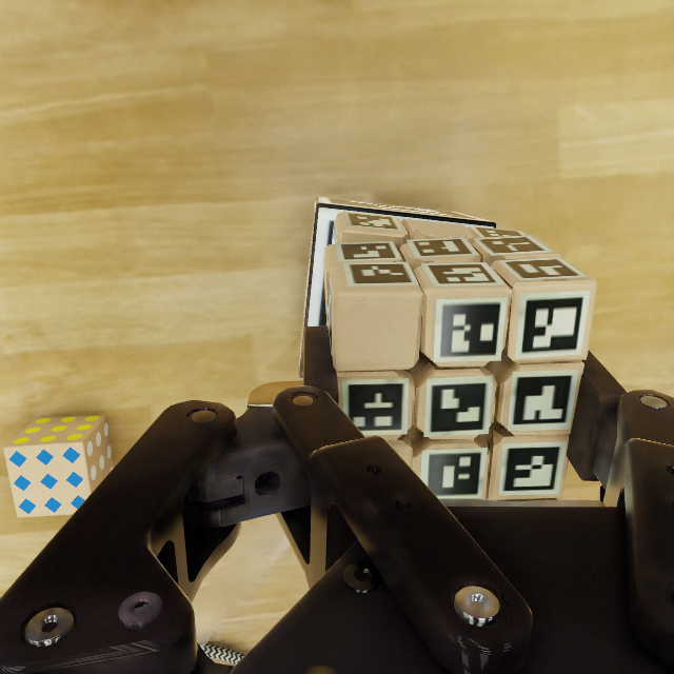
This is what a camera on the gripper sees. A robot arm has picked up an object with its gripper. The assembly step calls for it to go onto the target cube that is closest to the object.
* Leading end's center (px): x=418, y=310
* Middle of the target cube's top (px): x=395, y=302
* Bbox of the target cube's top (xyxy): [297, 201, 498, 395]
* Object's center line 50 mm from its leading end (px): x=448, y=392
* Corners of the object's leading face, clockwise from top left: x=335, y=209, x=532, y=230, x=490, y=398, x=316, y=383
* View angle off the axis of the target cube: 13°
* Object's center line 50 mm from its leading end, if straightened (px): x=453, y=356
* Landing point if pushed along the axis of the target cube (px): x=414, y=305
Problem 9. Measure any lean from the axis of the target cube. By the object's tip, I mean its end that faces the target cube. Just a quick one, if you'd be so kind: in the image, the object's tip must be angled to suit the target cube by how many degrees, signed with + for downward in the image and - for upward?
+11°
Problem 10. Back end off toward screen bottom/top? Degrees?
Toward screen bottom, 11°
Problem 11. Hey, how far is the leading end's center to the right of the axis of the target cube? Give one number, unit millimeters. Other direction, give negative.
5.9
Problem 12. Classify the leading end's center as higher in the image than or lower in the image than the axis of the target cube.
Lower
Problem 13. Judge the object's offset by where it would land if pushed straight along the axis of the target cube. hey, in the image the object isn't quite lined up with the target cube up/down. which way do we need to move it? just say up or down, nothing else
up
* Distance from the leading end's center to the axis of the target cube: 6.0 mm
